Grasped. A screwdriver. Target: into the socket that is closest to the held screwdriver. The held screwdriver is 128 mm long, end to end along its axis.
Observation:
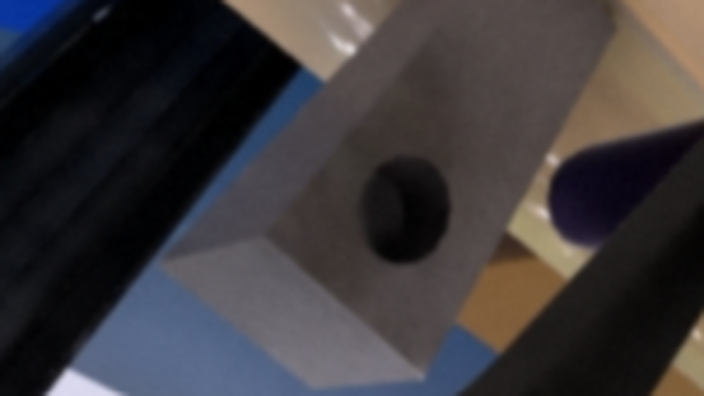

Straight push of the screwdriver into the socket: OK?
No. Swing the screwdriver's rear end 5.1 degrees farther from the camera, pivoting on its leading end. Shift the screwdriver 4.2 mm up in the image and 2.9 mm closer to the camera. Then slide it straight in.
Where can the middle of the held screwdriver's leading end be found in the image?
(577, 200)
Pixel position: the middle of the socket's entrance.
(407, 208)
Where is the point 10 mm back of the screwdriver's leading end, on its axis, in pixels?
(631, 189)
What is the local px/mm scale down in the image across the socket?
7.1
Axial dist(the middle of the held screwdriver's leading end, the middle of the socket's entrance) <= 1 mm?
No
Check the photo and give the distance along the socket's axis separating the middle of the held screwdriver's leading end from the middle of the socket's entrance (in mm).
30.6 mm
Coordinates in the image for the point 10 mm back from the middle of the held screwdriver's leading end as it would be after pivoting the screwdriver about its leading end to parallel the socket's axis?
(636, 187)
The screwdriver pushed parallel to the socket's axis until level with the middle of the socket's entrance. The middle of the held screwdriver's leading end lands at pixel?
(427, 233)
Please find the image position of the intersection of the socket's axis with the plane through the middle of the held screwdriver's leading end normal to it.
(556, 171)
